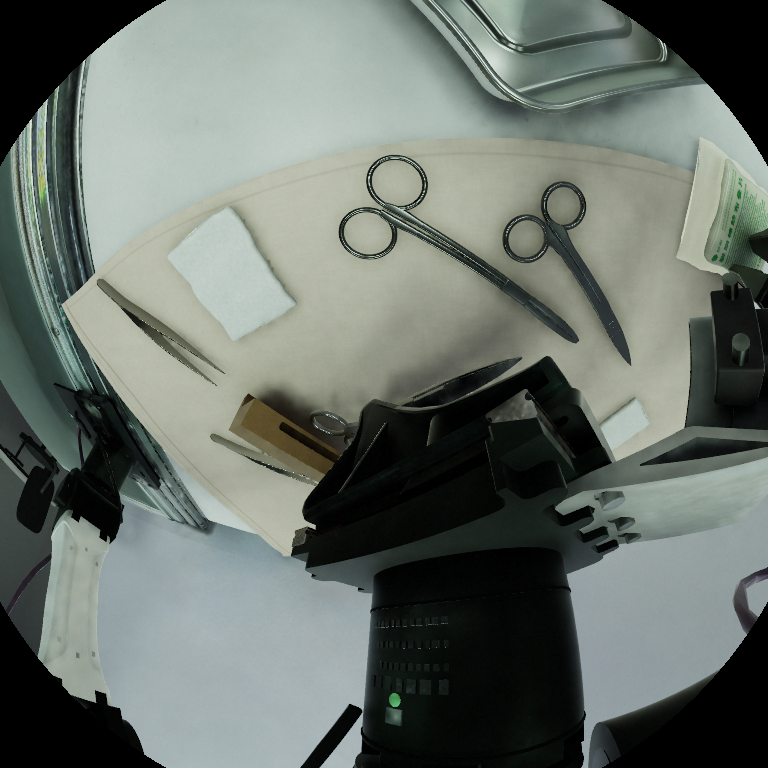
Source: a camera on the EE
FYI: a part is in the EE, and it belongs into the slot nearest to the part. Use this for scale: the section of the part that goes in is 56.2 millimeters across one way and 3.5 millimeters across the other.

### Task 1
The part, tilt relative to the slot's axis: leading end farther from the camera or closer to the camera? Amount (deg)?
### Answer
1 deg closer
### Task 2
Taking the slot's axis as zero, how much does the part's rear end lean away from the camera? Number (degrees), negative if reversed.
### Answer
1
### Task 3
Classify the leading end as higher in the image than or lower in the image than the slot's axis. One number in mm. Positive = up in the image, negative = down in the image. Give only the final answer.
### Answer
3.7
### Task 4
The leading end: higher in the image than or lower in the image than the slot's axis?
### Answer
Higher
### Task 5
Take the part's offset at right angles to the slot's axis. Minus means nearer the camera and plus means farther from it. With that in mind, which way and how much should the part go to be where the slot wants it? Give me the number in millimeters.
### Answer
-14.4 mm
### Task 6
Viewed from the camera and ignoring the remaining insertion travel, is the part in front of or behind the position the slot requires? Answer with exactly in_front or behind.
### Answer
behind
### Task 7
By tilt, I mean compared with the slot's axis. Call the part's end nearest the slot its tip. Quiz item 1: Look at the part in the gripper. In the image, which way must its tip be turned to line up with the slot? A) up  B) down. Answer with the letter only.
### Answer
A
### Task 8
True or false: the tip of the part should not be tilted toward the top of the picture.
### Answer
False
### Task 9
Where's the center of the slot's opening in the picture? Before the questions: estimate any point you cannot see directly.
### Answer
[315, 446]
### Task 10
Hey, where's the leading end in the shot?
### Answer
[336, 438]
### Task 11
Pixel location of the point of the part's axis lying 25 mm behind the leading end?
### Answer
[356, 430]
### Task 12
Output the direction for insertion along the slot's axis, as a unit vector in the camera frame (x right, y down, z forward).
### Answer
[-0.65, 0.22, 0.73]
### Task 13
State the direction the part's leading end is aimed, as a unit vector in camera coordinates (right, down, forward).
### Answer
[-0.64, 0.35, 0.68]
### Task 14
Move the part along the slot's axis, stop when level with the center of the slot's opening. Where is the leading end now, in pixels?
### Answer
[331, 439]
